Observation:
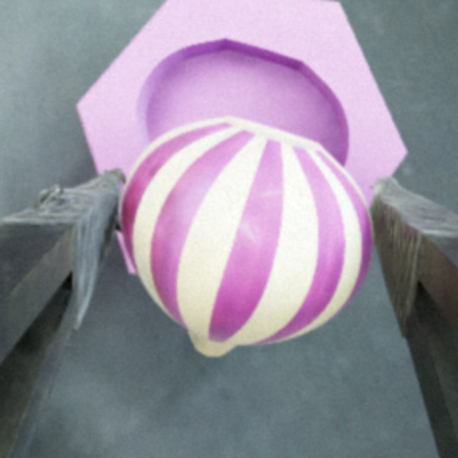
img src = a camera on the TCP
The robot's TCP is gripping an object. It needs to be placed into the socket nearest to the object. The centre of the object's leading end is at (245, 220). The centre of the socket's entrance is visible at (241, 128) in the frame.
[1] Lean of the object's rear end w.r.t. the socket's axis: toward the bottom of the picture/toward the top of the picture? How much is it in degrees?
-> down, 11.1°
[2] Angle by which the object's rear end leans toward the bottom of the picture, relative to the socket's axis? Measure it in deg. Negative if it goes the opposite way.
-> +11.1
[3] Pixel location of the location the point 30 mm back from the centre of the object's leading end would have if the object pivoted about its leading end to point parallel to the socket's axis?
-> (243, 234)
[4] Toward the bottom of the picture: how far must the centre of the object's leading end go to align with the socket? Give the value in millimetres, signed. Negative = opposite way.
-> -22.4
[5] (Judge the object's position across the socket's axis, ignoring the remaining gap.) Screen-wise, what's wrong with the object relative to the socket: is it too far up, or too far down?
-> It's too far down on the screen.
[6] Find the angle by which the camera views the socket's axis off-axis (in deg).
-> 3.7°
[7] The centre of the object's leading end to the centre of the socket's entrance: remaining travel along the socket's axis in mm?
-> Unclear when looking along the axis: roughly 20 to 39 mm. A side view would settle it.
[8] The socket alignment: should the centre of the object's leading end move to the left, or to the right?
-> left
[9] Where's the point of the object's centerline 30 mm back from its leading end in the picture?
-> (249, 268)
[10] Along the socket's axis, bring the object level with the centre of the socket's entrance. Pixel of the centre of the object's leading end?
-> (246, 212)
